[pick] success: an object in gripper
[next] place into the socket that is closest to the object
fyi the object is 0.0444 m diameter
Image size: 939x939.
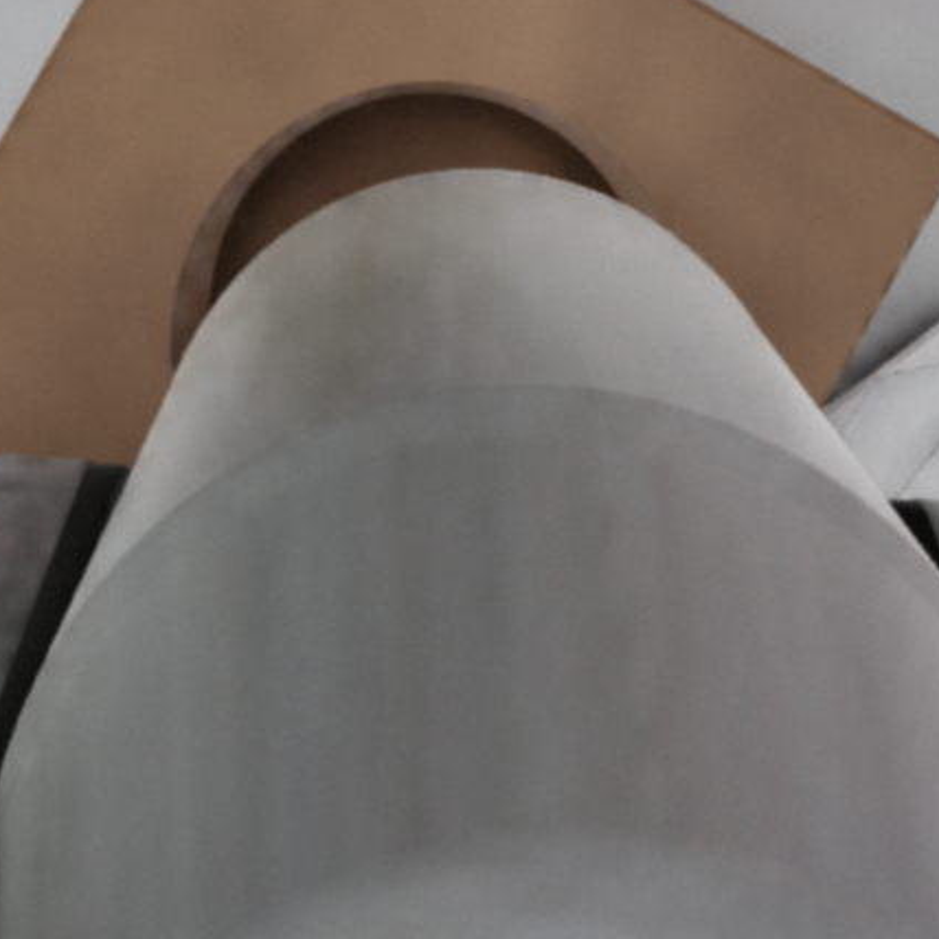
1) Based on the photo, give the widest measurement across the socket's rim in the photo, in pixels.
530 px
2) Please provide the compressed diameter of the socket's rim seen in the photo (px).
523 px
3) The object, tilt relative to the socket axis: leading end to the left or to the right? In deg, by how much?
right, 1 deg
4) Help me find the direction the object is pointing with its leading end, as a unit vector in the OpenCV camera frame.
[0.00, -0.05, 1.00]
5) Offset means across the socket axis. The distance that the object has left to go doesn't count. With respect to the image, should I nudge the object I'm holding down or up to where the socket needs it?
up
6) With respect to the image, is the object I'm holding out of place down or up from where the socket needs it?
down
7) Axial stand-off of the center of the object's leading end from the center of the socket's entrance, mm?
Can't tell exactly when looking along the axis: roughly 21 to 35 mm. A look from the side would settle it.
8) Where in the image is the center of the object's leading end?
[476, 484]
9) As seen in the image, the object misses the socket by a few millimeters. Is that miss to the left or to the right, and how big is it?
To the right, 3 mm
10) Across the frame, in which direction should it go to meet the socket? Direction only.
left
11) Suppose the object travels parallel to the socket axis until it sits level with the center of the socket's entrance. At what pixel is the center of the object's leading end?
[463, 415]
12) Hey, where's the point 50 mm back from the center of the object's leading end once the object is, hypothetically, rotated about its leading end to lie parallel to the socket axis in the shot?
[534, 794]
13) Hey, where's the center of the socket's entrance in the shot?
[433, 344]
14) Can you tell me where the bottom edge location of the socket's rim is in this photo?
[433, 611]
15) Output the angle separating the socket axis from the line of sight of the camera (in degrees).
7 deg
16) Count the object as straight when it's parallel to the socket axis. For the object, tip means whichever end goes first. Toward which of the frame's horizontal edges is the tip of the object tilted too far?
Toward the top edge
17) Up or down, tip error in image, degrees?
Up 5°
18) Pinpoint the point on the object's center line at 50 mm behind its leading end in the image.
[522, 920]
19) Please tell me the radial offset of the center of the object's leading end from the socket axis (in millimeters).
7 mm
